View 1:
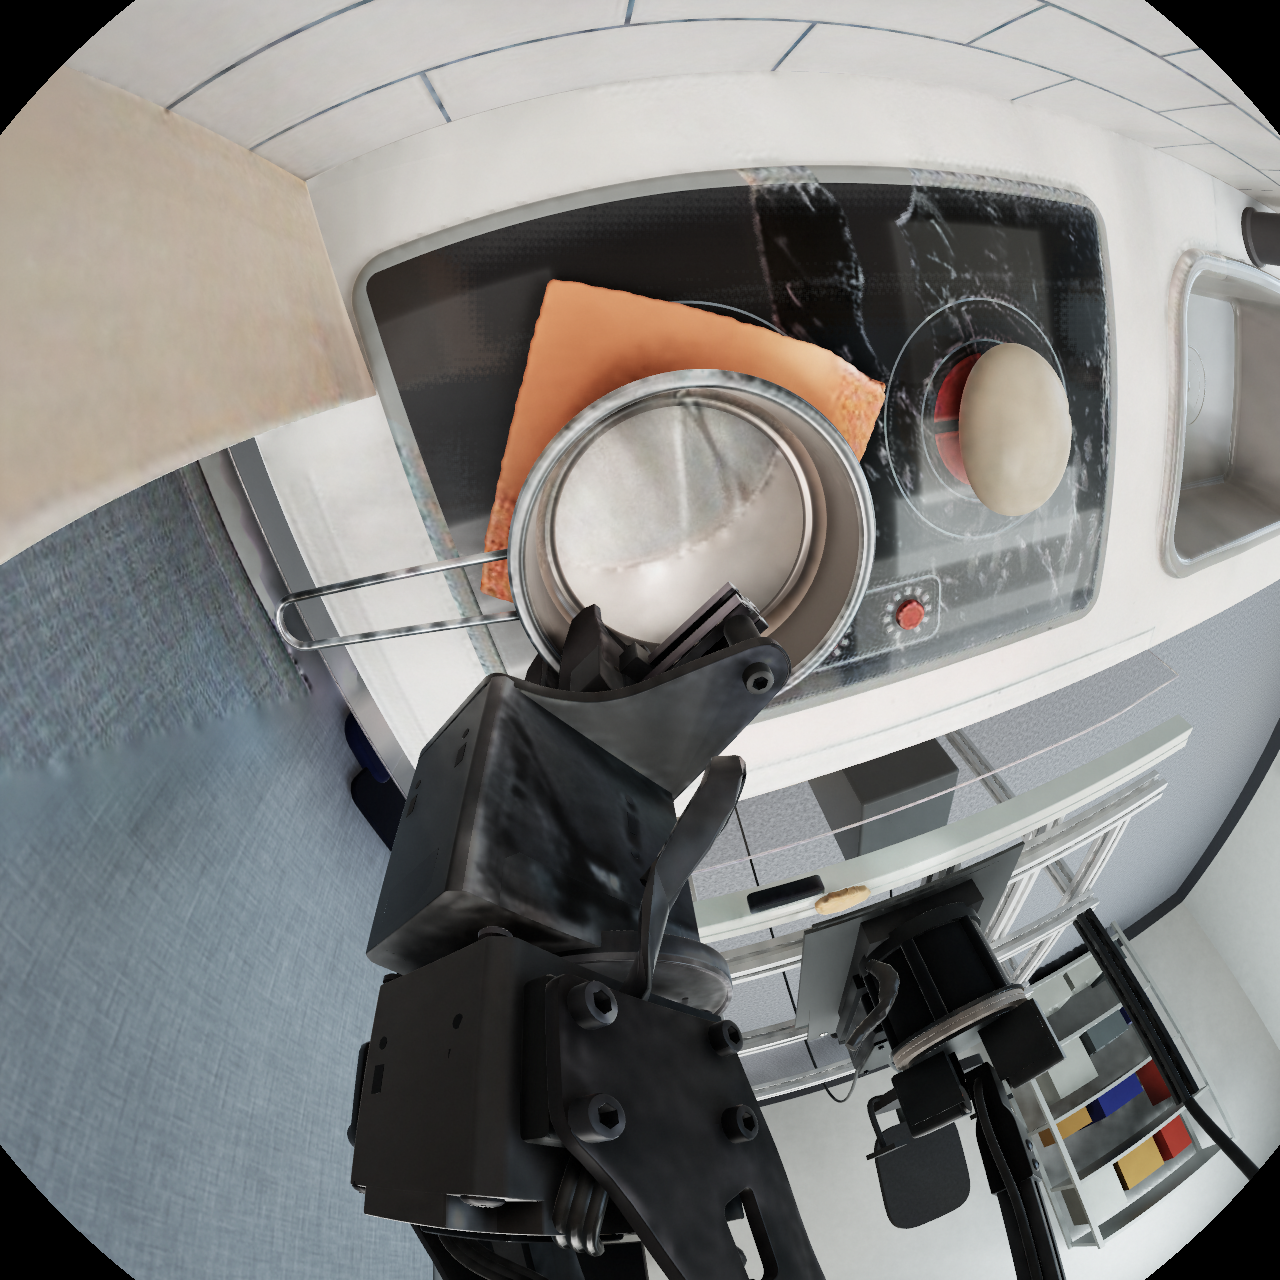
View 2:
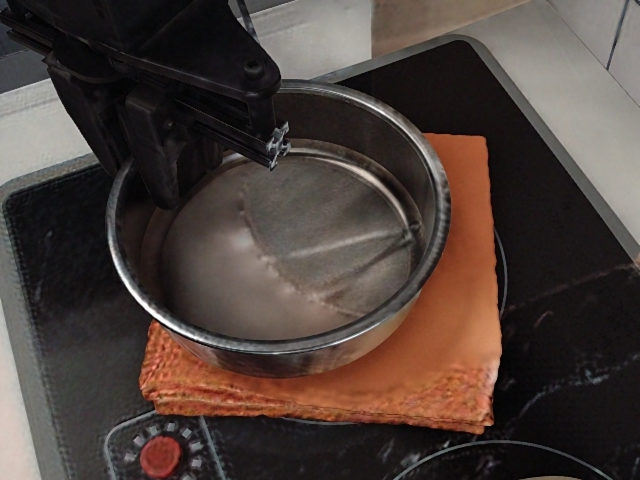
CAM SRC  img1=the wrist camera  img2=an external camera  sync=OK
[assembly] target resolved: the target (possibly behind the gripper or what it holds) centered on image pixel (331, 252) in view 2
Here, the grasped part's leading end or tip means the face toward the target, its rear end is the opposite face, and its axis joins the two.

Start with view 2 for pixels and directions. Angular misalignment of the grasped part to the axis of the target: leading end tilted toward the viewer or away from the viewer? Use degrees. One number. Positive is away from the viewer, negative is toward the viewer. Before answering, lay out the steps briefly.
Leading end at [284, 256]
20 mm back along its center line: [279, 218]
If it were straight, that would be at [279, 219]
The difference has a component of 0.3 px away from the viewer
At about 2.7 px/mm, that's 0.3 / 2.7 = 0.1 mm
Its rear end leans asin(0.1 / 20) = 0° that way
=> 0
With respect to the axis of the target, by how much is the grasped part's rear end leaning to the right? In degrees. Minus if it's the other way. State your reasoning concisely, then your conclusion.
Leading end at [284, 256]
20 mm back along its center line: [279, 218]
If it were straight, that would be at [279, 219]
The difference has a component of 0.9 px to the right
At about 3.37 px/mm, that's 0.9 / 3.37 = 0.3 mm
Its rear end leans asin(0.3 / 20) = 1° that way, so its leading end points to the left
=> +1
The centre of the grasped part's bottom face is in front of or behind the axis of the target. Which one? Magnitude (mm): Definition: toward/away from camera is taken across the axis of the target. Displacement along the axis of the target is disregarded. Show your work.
View 2: leading end at [284, 256], target at [331, 252]
View 1: leading end at [683, 532], target at [682, 483]
Let g be the gap along the axis, d the offset away from view 2's camera, and s the offset to the right in view 2
s ≈ -14.8 mm
In view 2 it looks -0.2 mm out along the axis: 0.56 g + 0.82 d + 0.04 s = -0.2
In view 1 it looks 12.0 mm out along the axis: 0.3 g - 0.64 d - 0.71 s = 12.0
Solving: g = 2.4 mm, d = -1.2 mm
=> in front, 1.2 mm
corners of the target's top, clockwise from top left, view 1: [548, 263], [890, 378], [778, 663], [474, 605]
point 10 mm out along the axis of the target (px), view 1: [688, 491]
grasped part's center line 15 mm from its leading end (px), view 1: [693, 548]
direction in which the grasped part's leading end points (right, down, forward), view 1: [-0.11, -0.48, 0.87]
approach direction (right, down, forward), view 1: [-0.11, -0.49, 0.86]
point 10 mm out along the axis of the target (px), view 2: [329, 234]
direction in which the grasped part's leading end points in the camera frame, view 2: [0.04, 0.58, 0.81]
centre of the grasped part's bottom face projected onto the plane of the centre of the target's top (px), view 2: [285, 261]
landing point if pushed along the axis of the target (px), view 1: [682, 529]
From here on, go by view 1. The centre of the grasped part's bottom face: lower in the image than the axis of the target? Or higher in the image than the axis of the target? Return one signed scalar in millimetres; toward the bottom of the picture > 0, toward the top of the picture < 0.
+14.8
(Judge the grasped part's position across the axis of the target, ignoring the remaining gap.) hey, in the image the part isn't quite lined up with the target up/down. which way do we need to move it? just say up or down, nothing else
up
